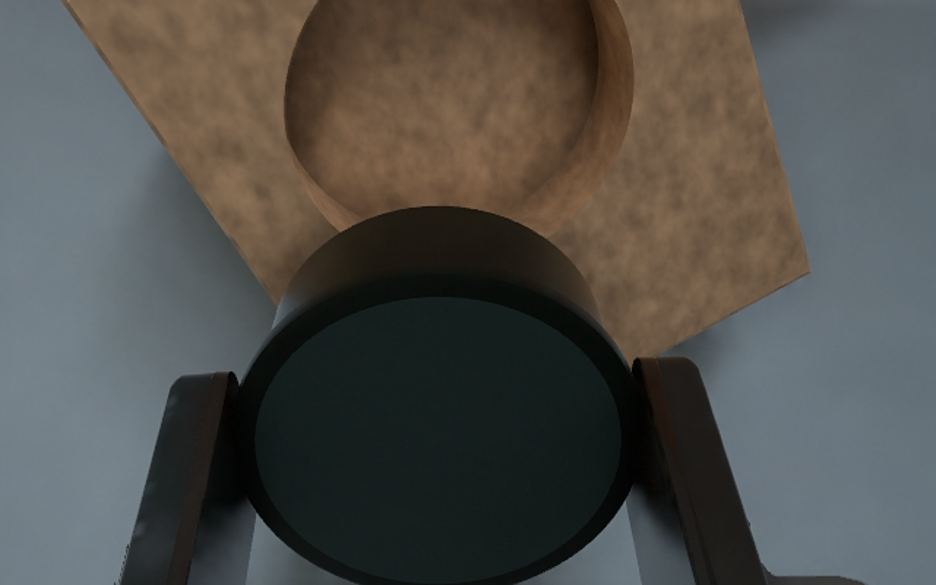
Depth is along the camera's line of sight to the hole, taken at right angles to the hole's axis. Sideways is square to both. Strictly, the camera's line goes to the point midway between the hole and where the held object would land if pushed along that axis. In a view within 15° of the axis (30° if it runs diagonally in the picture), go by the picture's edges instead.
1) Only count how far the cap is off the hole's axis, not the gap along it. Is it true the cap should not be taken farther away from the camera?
Yes
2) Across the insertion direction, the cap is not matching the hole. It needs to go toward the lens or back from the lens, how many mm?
Toward the lens, 25 mm.
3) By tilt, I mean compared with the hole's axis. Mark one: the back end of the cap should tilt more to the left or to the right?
right
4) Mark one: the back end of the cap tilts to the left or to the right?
left
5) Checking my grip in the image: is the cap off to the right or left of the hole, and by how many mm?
Left, 19 mm
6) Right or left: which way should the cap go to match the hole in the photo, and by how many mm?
Right, 19 mm
